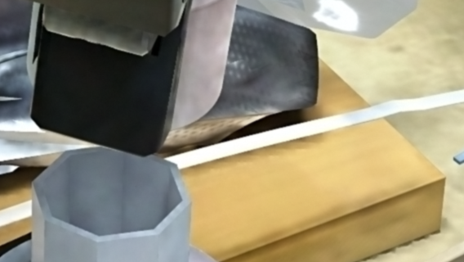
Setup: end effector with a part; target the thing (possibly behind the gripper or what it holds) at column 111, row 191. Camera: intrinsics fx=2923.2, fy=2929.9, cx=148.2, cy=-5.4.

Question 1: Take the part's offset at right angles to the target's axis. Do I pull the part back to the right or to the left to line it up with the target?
left

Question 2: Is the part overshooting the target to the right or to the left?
right

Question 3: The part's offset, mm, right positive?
1.6 mm

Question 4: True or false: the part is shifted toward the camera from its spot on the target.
False

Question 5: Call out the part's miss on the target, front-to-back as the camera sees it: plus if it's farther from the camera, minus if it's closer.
+2.4 mm

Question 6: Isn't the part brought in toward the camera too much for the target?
No

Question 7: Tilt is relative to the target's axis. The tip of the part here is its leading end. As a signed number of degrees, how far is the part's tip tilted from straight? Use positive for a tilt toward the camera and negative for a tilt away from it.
-3°

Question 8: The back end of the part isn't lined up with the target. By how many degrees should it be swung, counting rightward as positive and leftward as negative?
-5°
